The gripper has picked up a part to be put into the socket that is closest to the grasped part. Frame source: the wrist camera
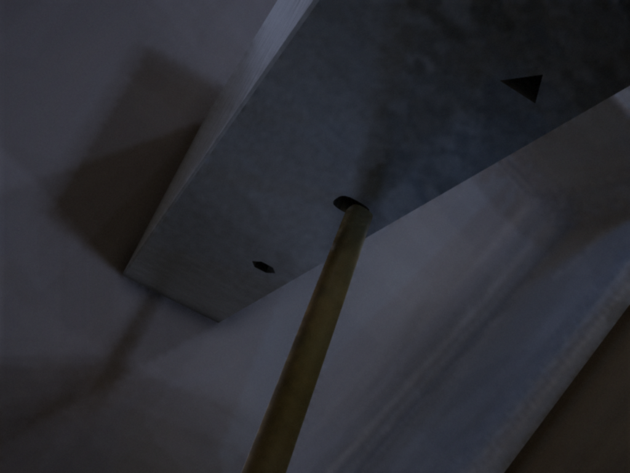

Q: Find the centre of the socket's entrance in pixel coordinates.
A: (351, 206)
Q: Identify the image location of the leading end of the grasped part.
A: (359, 214)
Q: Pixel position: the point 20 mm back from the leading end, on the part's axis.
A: (320, 317)
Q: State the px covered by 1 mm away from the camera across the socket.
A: 2.7
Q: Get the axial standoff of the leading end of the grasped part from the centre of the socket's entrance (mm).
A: 2 mm
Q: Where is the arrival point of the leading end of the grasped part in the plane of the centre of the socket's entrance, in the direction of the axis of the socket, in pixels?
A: (362, 204)
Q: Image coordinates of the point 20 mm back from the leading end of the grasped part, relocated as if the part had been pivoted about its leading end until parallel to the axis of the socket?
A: (314, 327)
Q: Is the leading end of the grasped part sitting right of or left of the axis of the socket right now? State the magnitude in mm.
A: Right, 2 mm
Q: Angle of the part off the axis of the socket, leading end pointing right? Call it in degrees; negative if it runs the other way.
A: -1
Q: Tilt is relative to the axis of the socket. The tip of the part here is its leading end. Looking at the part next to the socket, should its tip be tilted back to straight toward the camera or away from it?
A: Its tip should be tilted back toward the camera.
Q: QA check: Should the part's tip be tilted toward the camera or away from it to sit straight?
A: The tip should be tilted 12° toward the camera.
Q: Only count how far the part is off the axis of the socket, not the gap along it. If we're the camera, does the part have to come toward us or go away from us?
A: away from us
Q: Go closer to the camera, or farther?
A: Farther.
